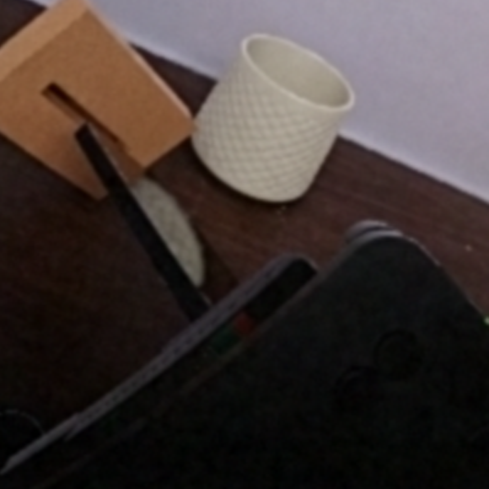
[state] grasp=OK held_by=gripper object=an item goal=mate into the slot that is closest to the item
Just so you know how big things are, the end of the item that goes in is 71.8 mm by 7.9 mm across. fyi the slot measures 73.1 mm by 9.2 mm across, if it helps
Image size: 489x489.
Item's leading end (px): [118, 155]
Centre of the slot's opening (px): [89, 123]
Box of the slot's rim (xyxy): [39, 81, 132, 159]
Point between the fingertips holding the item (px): [246, 375]
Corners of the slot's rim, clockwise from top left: [39, 92], [53, 81], [132, 149], [119, 159]
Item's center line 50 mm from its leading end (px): [165, 222]
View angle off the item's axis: 44.0°
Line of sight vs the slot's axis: 45.3°
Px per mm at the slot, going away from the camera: 1.3
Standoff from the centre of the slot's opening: 2.85 cm
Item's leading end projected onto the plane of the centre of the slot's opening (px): [101, 117]

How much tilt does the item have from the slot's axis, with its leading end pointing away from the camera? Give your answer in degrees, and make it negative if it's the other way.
6.1

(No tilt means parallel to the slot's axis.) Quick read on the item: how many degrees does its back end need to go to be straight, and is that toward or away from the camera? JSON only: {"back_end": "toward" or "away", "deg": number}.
{"back_end": "away", "deg": 6.1}

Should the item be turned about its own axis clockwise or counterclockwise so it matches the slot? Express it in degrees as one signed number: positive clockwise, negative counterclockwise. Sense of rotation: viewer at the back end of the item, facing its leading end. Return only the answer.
1.6

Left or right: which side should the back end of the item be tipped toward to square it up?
Left

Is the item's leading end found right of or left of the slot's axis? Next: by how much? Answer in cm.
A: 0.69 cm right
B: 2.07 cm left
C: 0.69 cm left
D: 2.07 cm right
A

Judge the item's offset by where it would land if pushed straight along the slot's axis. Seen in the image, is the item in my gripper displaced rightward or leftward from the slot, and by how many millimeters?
Rightward, 6.9 mm
